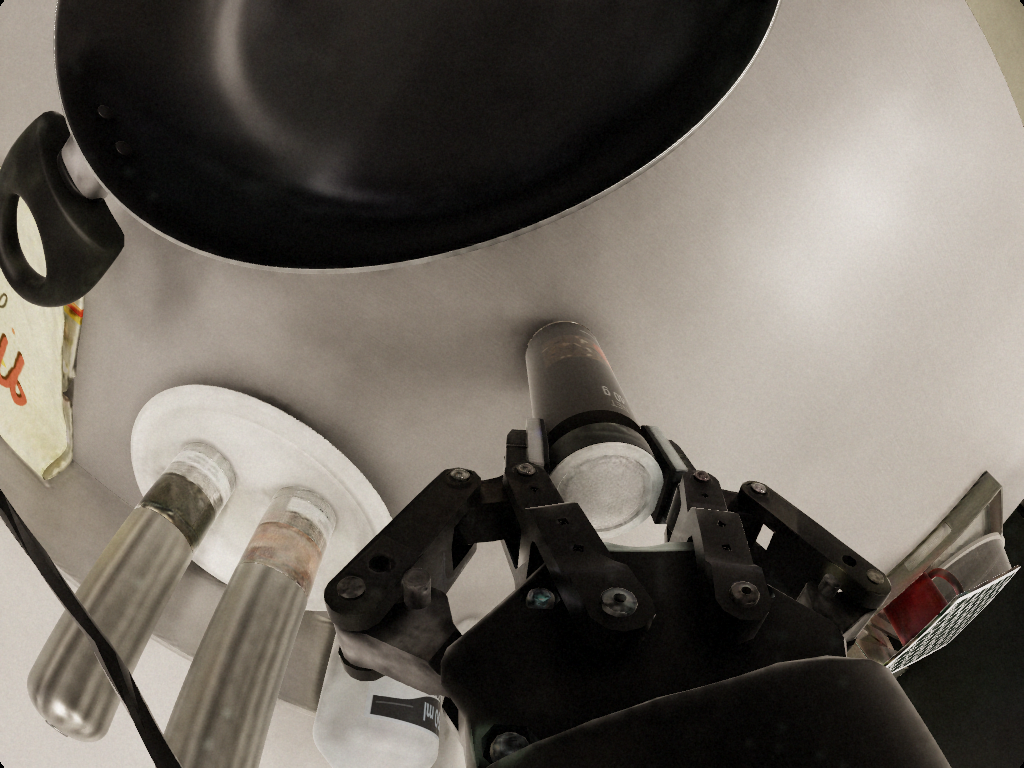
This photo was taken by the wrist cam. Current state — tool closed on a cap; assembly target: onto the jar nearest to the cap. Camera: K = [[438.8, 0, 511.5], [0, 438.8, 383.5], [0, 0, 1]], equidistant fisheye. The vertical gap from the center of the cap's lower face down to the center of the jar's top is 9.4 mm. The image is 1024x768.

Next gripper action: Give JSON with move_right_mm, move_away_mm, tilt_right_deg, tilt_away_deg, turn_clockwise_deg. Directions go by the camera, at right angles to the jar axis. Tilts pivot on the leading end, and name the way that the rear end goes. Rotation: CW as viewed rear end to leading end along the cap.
{"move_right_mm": 0.1, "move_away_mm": 0.1, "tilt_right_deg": -1, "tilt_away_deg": 4, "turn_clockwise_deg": 0}

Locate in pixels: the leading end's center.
[597, 473]

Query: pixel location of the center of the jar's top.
[593, 456]

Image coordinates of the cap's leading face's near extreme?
[583, 425]

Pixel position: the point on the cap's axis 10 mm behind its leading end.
[602, 490]

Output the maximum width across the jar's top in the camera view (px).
109

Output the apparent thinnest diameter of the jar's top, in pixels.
84

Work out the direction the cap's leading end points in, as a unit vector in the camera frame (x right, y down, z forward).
[-0.01, -0.41, 0.91]

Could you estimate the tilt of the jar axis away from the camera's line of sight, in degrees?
39

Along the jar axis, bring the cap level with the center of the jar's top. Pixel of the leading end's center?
[592, 456]
